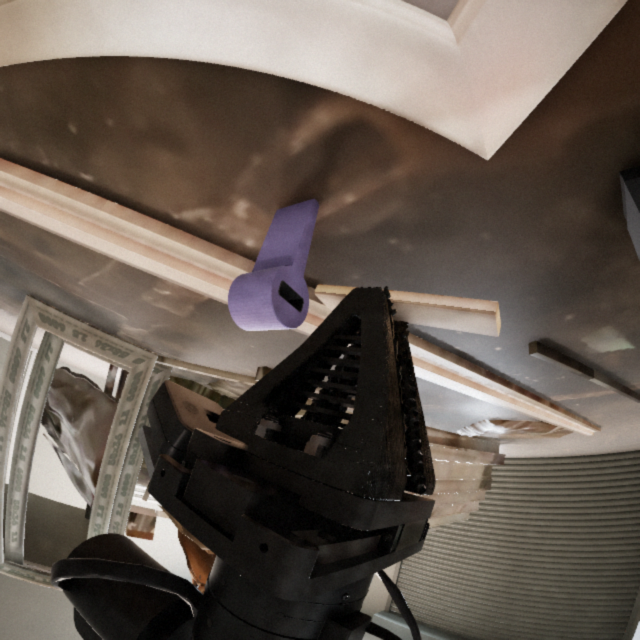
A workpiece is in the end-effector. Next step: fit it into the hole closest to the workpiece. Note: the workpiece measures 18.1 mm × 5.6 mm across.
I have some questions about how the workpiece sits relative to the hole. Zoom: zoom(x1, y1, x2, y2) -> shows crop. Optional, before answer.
zoom(240, 220, 460, 440)
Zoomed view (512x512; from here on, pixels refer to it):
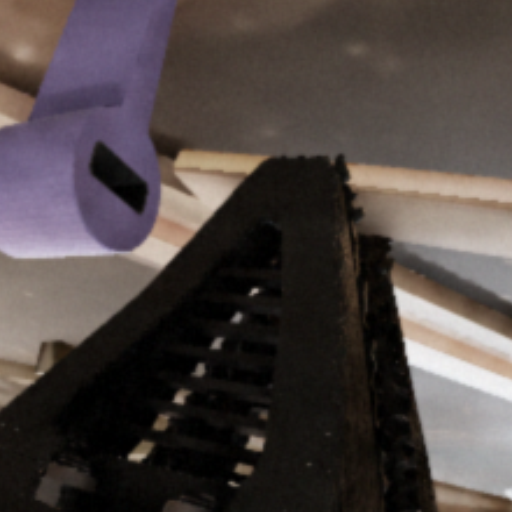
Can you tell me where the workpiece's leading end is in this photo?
(199, 182)
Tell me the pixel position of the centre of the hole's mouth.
(120, 178)
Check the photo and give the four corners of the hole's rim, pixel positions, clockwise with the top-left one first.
(98, 140), (148, 185), (140, 215), (89, 171)
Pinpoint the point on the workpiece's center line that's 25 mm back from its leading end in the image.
(302, 194)
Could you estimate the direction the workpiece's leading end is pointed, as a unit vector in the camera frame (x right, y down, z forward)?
[-0.76, -0.13, 0.64]
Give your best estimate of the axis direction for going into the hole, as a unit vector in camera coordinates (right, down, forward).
[-0.85, 0.05, 0.52]
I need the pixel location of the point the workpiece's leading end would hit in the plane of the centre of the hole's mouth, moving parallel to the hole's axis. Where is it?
(116, 191)
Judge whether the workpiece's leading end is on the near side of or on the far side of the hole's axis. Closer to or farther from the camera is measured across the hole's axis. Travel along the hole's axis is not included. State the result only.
near side
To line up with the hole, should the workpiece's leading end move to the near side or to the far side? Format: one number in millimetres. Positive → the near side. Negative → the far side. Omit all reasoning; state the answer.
-2.0
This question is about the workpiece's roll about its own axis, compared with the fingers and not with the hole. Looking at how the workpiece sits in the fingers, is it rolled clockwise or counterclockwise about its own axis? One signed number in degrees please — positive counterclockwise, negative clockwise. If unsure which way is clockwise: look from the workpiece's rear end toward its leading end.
0
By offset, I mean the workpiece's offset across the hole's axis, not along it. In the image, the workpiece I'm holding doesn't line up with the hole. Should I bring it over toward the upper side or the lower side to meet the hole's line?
upper
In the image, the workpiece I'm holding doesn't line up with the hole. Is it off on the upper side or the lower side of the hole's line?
lower
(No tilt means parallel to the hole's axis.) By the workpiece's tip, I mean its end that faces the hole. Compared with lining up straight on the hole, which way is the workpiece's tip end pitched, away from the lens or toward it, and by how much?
Away from the lens, 10°
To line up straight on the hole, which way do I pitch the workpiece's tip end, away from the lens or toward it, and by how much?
Toward the lens, 10°
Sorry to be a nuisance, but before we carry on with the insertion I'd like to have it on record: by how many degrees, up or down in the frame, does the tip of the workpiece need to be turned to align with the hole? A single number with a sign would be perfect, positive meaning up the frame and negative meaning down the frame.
-9°
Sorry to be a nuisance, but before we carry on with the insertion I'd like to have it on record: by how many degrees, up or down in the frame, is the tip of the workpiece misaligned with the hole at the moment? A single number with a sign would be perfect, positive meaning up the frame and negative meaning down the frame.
+9°
